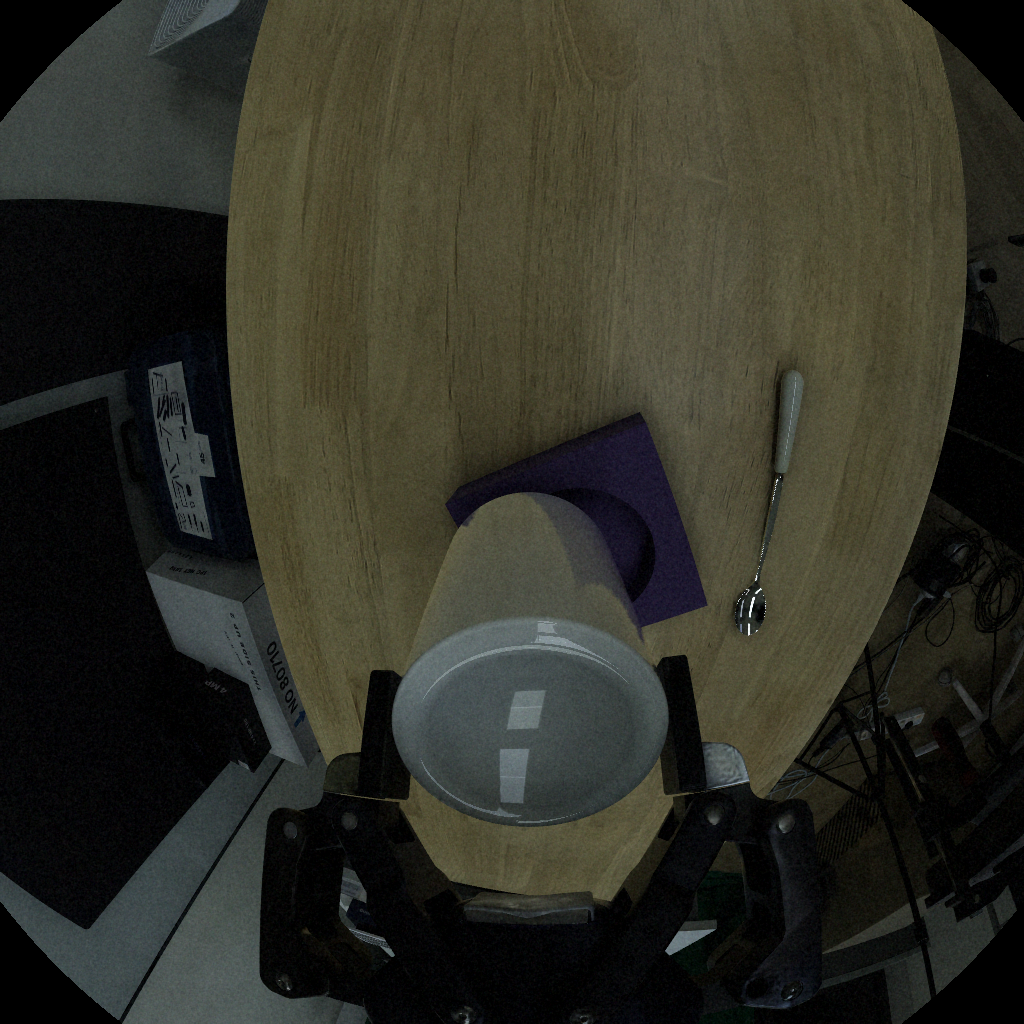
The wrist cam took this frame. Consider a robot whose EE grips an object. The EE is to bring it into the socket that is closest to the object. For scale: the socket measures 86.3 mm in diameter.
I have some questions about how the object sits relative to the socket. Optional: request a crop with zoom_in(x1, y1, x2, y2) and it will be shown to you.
zoom_in(310, 350, 820, 860)
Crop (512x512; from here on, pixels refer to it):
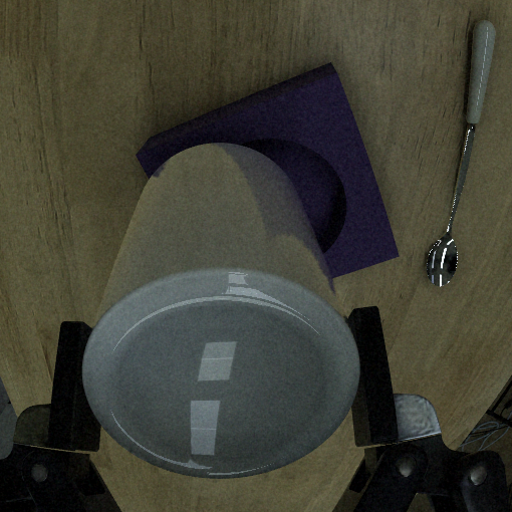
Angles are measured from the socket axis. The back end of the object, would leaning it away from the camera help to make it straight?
Yes
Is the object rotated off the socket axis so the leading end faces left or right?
Left
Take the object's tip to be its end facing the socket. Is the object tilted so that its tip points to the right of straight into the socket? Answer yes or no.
no
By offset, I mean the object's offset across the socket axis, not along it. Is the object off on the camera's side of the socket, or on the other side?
the camera's side
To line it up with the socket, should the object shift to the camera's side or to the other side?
the other side
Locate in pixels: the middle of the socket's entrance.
(271, 210)
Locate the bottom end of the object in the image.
(219, 226)
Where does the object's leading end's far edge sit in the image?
(211, 300)
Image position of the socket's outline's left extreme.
(196, 198)
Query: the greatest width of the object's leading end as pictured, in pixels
166 px
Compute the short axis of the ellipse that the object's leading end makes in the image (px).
157 px
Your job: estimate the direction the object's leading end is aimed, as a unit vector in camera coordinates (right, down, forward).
[0.03, -0.19, 0.98]
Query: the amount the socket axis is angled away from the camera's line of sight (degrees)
29.5 degrees
